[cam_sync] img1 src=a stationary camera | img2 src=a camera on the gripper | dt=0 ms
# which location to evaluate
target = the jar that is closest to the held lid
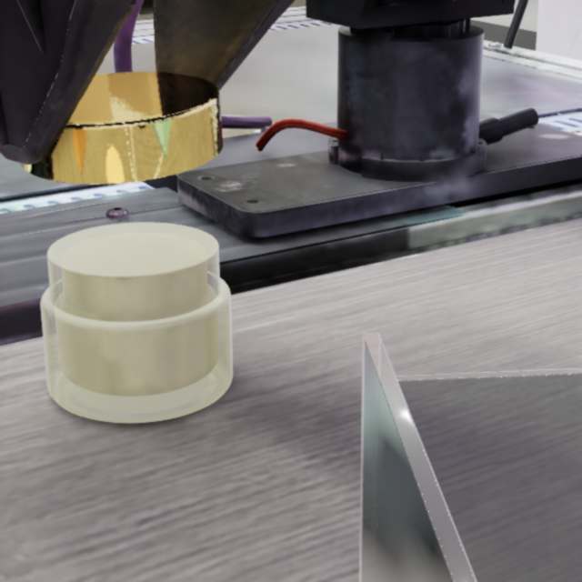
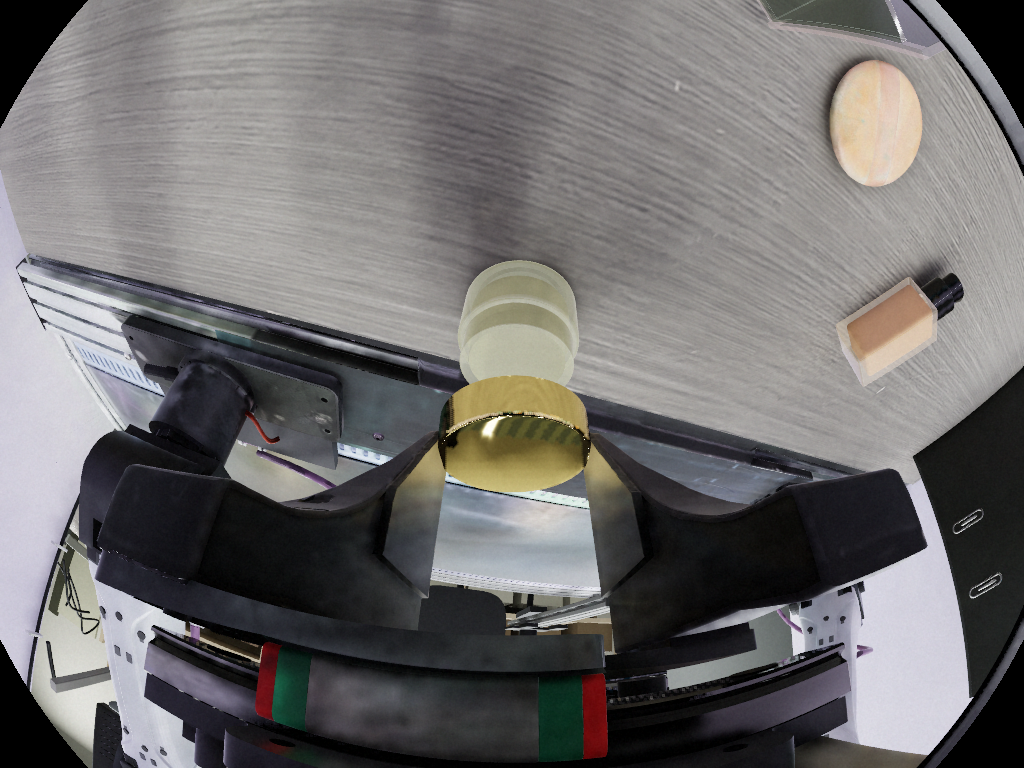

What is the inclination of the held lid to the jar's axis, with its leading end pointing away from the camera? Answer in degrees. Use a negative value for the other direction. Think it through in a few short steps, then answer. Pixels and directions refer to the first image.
Leading end at [122, 151]
10 mm back along its center line: [118, 116]
If it were straight, that would be at [120, 115]
The difference has a component of 0.4 px toward the camera
At about 0.8 px/mm, that's 0.4 / 0.8 = 0.5 mm
Its tail end leans asin(0.5 / 10) = 3° that way, so its leading end points away from the camera
So: +3
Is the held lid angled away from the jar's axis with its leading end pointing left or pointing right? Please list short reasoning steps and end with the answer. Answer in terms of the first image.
Leading end at [122, 151]
10 mm back along its center line: [118, 116]
If it were straight, that would be at [120, 115]
The difference has a component of 1.7 px left
At about 3.72 px/mm, that's 1.7 / 3.72 = 0.5 mm
Its tail end leans asin(0.5 / 10) = 3° that way, so its leading end points right
So: right
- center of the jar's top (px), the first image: [133, 247]
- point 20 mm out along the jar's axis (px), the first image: [129, 178]
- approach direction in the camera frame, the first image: [0.01, 0.94, 0.35]
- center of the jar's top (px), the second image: [516, 367]
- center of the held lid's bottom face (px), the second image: [513, 424]
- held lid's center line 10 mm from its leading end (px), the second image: [514, 446]
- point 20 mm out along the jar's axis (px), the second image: [513, 405]
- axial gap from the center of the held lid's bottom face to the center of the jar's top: 27.3 mm
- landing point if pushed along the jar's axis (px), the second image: [517, 370]
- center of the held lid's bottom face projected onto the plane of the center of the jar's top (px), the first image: [127, 246]
